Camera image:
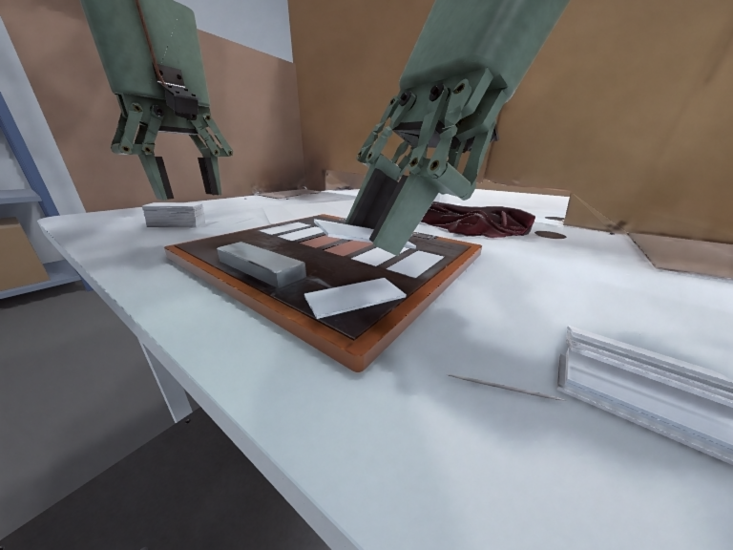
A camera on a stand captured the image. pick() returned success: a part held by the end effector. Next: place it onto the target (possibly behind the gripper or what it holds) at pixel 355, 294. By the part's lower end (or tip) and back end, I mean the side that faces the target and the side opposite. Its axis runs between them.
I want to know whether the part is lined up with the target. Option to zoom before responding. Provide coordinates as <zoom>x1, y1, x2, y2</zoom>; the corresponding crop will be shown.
<zoom>280, 160, 510, 390</zoom>
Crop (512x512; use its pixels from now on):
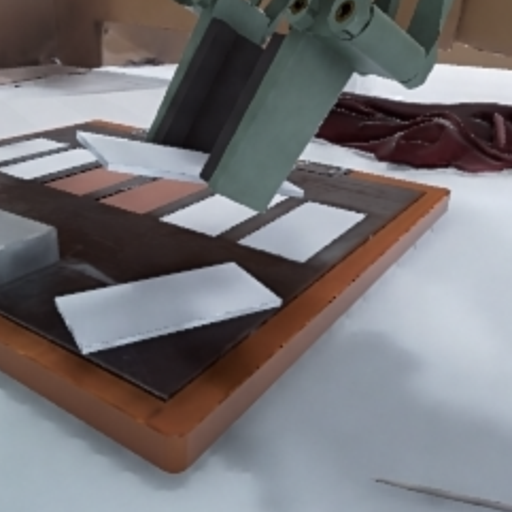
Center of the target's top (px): [168, 298]
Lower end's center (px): [191, 168]
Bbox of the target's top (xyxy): [53, 261, 283, 348]
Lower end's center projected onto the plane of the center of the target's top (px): [189, 282]
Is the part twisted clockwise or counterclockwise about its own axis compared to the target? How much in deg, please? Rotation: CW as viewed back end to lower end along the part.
1 degree clockwise
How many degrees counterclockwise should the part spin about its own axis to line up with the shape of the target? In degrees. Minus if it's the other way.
+1
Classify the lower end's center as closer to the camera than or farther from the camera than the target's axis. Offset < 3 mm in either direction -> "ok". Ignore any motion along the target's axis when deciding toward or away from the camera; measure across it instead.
Farther
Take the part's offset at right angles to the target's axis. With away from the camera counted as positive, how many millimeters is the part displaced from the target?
13.2 mm
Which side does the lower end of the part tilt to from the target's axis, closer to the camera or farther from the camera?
Closer
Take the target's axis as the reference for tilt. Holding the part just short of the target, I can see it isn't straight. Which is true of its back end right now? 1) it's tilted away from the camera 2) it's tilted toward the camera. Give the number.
1
